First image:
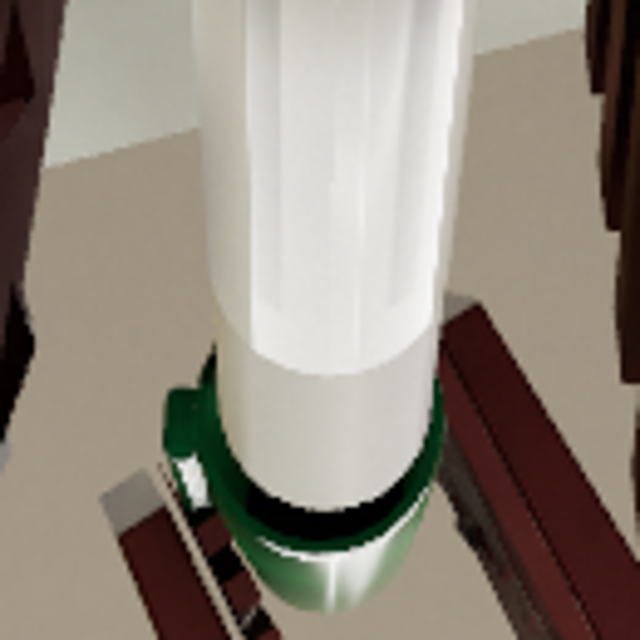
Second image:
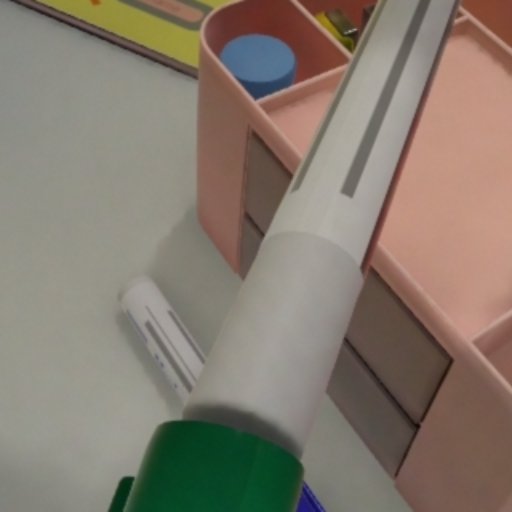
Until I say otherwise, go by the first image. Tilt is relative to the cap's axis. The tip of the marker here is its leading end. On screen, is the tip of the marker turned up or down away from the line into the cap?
down

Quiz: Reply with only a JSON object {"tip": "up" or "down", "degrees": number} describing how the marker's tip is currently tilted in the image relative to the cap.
{"tip": "down", "degrees": 9.0}

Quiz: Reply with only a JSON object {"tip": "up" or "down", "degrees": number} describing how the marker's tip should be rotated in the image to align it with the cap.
{"tip": "up", "degrees": 9.0}
